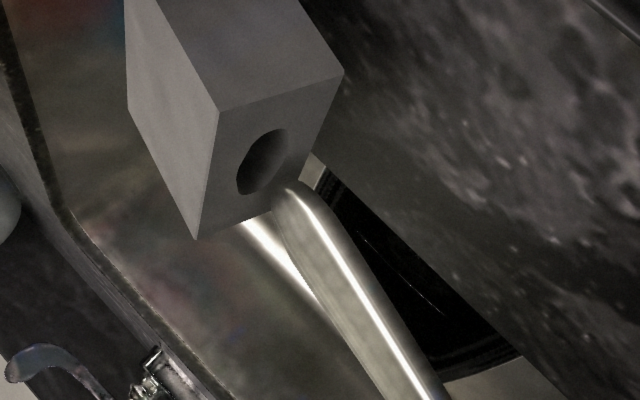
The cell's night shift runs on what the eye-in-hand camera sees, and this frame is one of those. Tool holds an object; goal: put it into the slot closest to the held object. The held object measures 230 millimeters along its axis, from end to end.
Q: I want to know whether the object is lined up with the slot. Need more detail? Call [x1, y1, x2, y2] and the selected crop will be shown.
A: [80, 50, 430, 400]
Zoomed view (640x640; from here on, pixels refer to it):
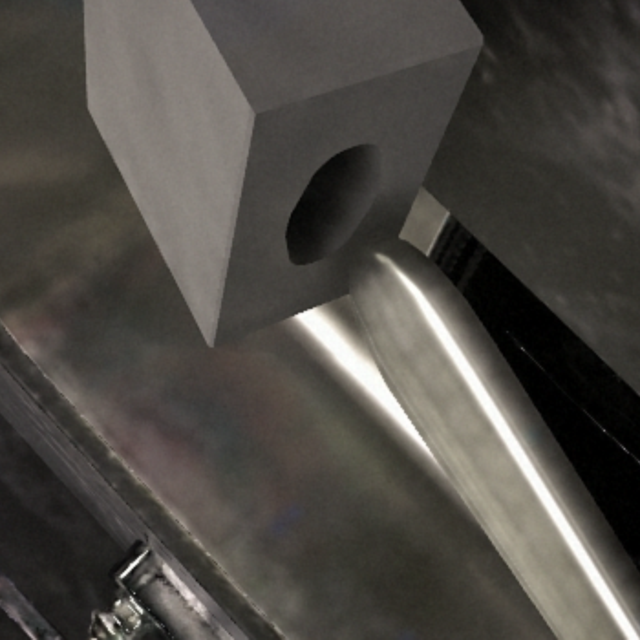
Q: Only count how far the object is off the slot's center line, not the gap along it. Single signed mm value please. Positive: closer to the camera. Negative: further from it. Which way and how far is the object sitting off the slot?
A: -9
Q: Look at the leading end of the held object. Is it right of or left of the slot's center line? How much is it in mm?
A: 0 mm
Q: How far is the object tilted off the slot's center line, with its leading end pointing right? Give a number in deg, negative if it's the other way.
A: -3
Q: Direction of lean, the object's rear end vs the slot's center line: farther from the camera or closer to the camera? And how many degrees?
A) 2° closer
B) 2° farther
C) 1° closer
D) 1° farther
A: B
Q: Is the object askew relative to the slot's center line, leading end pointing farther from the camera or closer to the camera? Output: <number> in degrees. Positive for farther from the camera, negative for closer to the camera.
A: -2
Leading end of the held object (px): (360, 247)
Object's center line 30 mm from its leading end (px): (515, 482)
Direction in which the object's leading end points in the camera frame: [-0.54, -0.80, 0.27]
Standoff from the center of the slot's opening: 2 mm
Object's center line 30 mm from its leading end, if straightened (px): (500, 489)
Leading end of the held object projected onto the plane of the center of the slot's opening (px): (352, 234)
